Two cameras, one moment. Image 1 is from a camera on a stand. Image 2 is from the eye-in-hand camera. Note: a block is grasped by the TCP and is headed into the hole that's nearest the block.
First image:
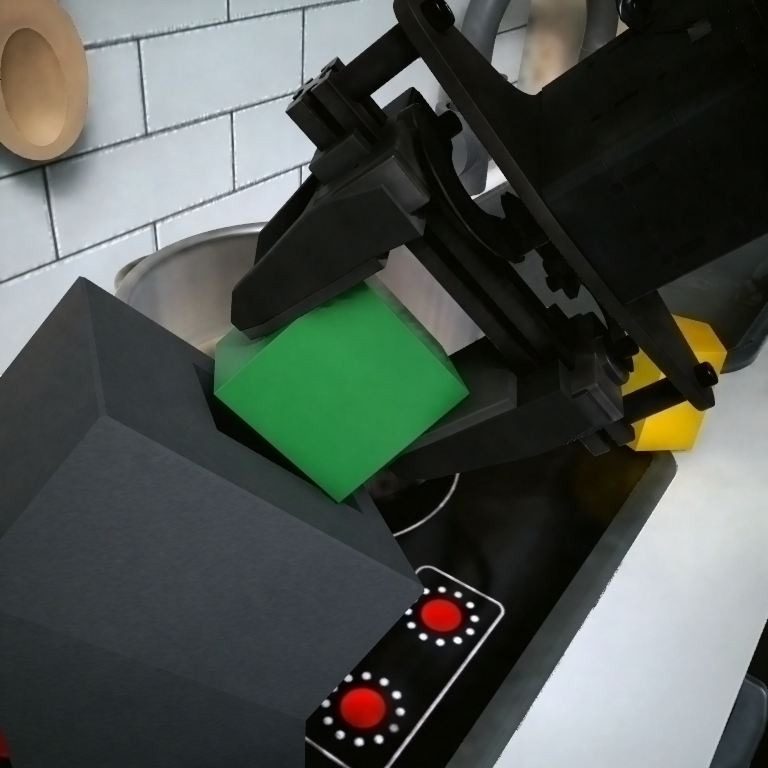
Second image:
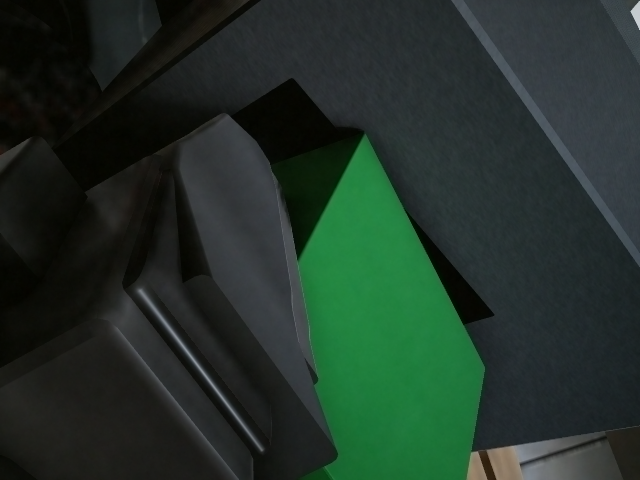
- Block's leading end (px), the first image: (275, 422)
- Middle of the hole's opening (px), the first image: (277, 438)
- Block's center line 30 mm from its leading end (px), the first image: (377, 333)
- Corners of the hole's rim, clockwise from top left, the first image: (192, 362), (324, 444), (363, 514), (217, 429)
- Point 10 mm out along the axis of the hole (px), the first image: (305, 405)
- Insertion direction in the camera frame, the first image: [-0.65, 0.75, 0.14]
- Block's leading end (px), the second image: (339, 281)
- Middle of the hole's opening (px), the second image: (312, 245)
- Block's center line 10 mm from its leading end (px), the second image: (318, 331)
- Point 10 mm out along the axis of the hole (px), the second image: (288, 299)
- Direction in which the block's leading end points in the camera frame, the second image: [0.28, -0.57, 0.77]
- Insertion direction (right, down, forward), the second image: [0.30, -0.68, 0.67]
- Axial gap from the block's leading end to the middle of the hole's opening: 3.7 mm
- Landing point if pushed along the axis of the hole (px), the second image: (347, 261)
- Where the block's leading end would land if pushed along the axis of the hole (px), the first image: (265, 434)

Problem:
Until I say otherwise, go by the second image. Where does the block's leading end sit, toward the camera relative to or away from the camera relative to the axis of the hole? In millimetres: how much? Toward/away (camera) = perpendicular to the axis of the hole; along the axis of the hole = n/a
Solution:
Away, 0.4 mm

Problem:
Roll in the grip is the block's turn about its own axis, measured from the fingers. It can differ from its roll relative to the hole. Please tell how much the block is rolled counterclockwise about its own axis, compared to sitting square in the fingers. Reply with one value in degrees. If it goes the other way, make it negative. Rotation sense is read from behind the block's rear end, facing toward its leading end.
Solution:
-2

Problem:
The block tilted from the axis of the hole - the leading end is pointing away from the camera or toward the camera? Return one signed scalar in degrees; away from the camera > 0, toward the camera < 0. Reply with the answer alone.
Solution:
+8

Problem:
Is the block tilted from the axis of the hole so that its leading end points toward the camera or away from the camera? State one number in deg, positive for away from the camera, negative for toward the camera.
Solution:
+8

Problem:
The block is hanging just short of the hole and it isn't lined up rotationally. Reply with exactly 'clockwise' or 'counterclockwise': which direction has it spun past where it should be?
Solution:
clockwise

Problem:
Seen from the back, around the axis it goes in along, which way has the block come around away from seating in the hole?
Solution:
Clockwise

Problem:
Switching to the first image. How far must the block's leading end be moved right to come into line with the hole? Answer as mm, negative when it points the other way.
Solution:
+2.6

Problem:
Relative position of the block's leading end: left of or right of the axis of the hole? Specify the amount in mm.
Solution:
Left, 2.6 mm
